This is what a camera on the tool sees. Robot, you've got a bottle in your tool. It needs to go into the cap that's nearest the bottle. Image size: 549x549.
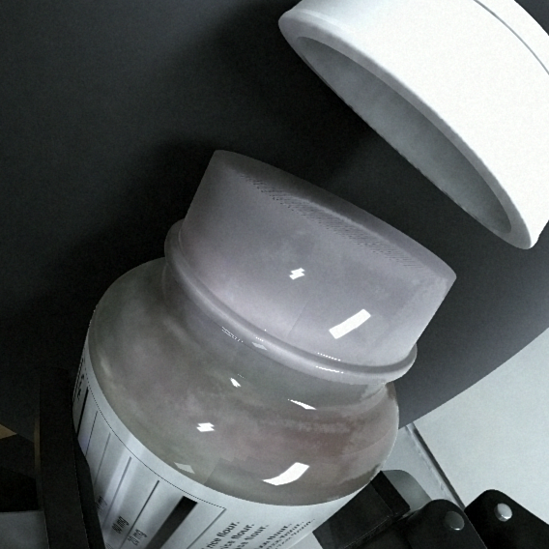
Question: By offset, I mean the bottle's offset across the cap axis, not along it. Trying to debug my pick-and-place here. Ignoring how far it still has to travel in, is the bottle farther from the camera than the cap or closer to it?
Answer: Farther

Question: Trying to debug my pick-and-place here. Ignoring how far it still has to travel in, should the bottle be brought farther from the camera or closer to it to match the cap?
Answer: Closer

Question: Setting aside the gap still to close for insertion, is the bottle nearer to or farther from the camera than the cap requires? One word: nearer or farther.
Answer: farther

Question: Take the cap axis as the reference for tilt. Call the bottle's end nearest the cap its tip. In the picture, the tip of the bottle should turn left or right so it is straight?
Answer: right

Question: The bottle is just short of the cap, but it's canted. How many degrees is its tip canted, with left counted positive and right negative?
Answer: +15°
